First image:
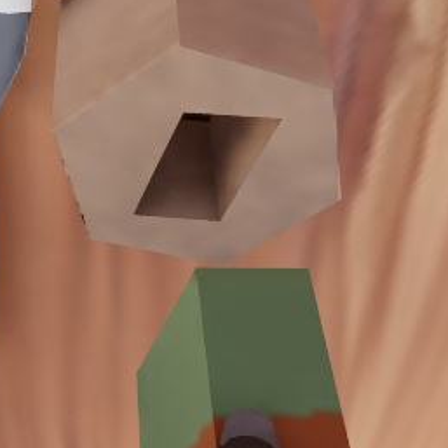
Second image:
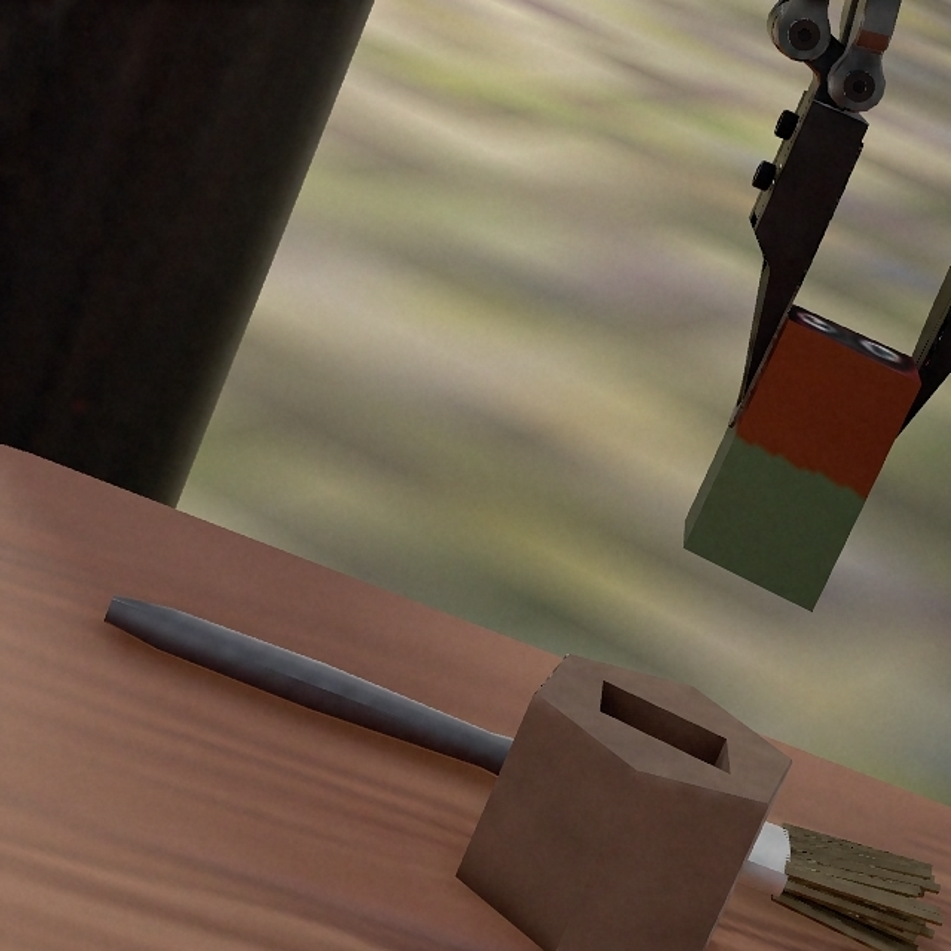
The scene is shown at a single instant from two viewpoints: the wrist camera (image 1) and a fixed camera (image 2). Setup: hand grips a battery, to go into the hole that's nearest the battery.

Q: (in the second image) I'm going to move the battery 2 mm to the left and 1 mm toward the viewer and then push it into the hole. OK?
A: Yes. It's already straight, so go ahead.

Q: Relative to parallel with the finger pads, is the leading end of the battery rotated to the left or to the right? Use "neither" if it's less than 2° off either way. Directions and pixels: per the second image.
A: neither
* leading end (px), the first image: (219, 322)
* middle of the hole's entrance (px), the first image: (205, 168)
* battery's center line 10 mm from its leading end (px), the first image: (226, 378)
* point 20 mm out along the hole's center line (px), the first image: (213, 253)
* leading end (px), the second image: (747, 566)
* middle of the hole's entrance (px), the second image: (665, 726)
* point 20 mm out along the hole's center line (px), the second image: (706, 635)
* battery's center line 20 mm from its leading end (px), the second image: (791, 472)
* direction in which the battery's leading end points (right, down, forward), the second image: [-0.38, 0.87, 0.32]
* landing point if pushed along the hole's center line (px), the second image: (674, 728)
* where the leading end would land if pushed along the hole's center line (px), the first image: (202, 160)
